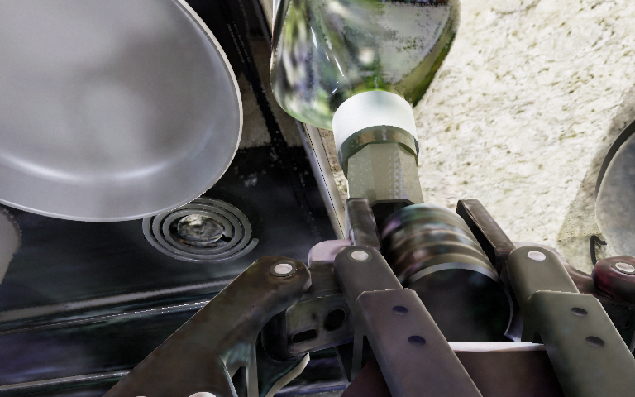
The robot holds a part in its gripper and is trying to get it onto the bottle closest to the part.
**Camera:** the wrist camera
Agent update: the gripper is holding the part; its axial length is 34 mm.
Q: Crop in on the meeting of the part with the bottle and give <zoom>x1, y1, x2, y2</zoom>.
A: <zoom>230, 37, 590, 397</zoom>
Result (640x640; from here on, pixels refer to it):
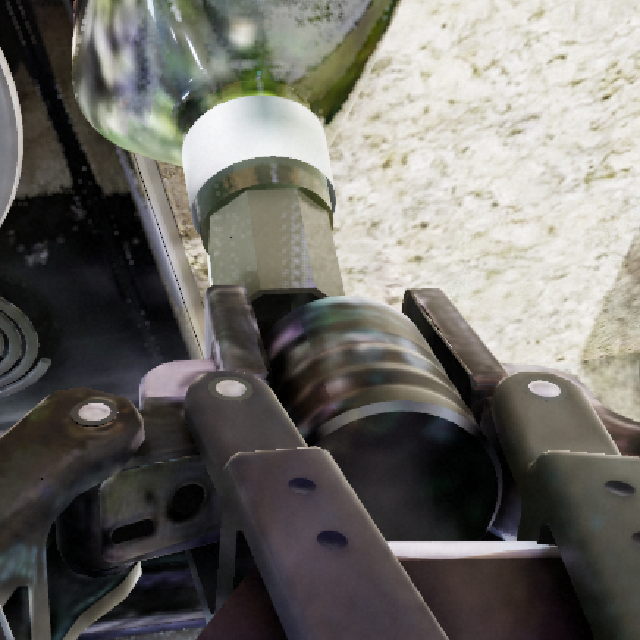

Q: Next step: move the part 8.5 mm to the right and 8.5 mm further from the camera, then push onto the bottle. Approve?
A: Not yet. That move goes the wrong way. Tilt the part's tail end 5° to the left and 26° further from the camera, pivoting on its leading end. Move the part 8.5 mm to the left and 8.5 mm further from the camera. Then push it straight on.

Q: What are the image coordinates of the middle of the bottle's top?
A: (281,329)

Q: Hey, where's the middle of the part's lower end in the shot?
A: (339,378)

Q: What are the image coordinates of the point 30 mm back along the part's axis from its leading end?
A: (382,484)

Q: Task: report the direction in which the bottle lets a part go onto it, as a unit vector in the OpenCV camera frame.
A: [-0.03, -0.77, 0.64]

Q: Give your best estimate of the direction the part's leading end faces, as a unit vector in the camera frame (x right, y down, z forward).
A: [-0.02, -0.40, 0.92]

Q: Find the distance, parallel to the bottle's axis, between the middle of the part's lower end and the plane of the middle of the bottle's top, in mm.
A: 18.5 mm

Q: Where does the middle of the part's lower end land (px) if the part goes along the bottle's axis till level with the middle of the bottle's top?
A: (322,294)

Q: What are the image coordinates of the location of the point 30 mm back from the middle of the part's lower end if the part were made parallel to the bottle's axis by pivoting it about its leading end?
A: (371,547)
